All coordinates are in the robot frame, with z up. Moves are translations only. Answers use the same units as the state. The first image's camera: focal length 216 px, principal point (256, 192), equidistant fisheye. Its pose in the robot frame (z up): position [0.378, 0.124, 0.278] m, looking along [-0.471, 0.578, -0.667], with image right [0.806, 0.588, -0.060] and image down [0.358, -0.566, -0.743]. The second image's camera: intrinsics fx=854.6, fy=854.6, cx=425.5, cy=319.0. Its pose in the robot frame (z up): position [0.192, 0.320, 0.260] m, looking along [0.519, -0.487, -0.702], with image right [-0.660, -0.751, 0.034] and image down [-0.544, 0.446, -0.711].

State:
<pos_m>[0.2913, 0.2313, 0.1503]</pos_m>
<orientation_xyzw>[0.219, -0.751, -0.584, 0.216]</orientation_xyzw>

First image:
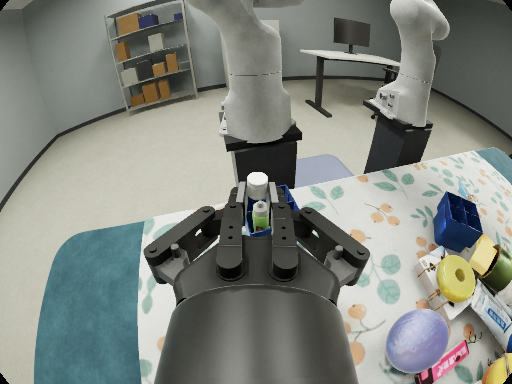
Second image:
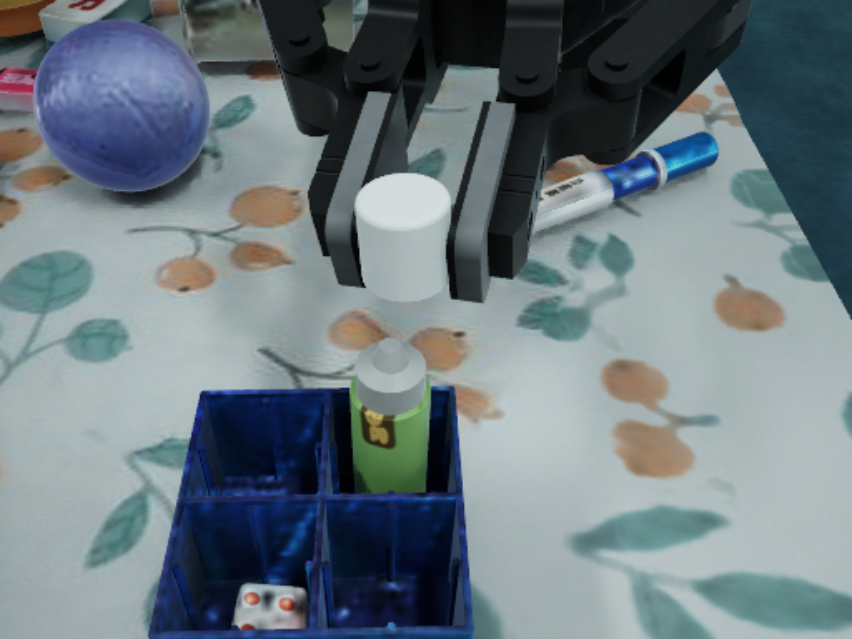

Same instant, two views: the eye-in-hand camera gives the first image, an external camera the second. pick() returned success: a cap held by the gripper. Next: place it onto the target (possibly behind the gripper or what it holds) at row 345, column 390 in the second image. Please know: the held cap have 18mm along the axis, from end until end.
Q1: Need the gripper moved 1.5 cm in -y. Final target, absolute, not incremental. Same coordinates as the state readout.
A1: [0.2913, 0.2163, 0.1503]
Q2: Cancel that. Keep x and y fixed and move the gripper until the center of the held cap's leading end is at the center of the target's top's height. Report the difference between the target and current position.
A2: [0.0000, 0.0000, -0.0160]
